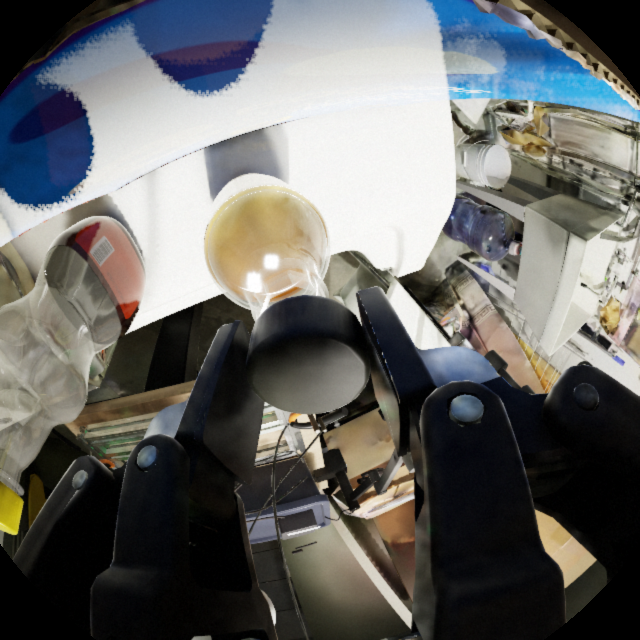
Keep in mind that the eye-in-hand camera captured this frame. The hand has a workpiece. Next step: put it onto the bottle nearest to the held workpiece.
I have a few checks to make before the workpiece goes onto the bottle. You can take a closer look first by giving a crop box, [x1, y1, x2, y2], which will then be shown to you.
[240, 220, 440, 420]
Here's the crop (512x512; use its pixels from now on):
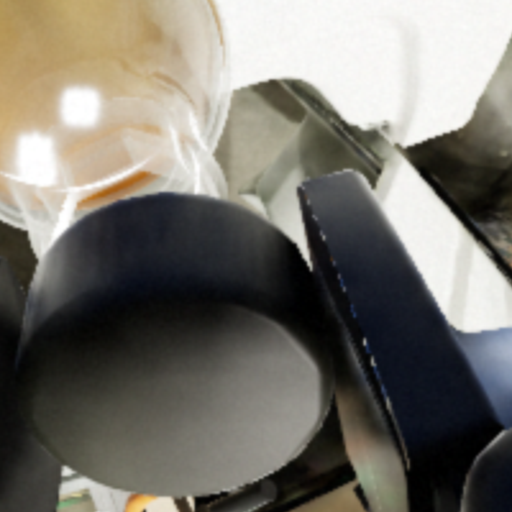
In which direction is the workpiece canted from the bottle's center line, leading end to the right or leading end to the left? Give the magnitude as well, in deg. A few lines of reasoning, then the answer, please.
Leading end at [173, 316]
10 mm back along its center line: [174, 386]
If it were straight, that would be at [202, 382]
The difference has a component of 27.1 px to the left
At about 10.79 px/mm, that's 27.1 / 10.79 = 2.5 mm
Its tail end leans asin(2.5 / 10) = 14° that way, so its leading end points to the right
Answer: right, 14°
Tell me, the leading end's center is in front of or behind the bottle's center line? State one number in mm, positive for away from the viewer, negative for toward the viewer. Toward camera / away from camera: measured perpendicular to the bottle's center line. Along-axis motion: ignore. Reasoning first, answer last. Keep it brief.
Leading end at [173, 316], bottle at [141, 248]
Gap along the axis ≈ 17.1 mm
Pushed straight on, it lands at [135, 229]
Its miss has a component of 19.1 px toward the viewer
Scale that way ≈ 6.58 px/mm
Offset = 19.1 / 6.58 = 2.9 mm
Answer: -2.9
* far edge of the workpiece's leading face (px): [211, 408]
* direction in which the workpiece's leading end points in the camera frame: [-0.04, -0.58, 0.81]
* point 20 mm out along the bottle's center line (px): [186, 353]
